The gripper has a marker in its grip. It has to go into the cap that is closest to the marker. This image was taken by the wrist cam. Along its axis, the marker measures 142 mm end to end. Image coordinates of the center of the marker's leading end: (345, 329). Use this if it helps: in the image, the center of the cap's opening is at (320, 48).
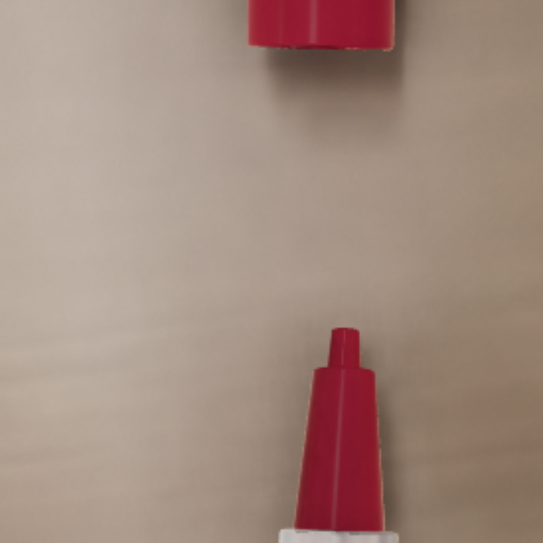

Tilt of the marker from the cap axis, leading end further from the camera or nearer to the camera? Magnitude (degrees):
further, 21°
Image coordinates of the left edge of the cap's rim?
(257, 47)
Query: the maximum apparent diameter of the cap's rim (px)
125 px
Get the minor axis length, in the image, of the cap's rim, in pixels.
2 px
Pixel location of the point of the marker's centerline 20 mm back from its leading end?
(340, 487)
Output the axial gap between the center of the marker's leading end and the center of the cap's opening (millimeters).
32.1 mm
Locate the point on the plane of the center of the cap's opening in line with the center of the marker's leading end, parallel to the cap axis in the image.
(352, 49)
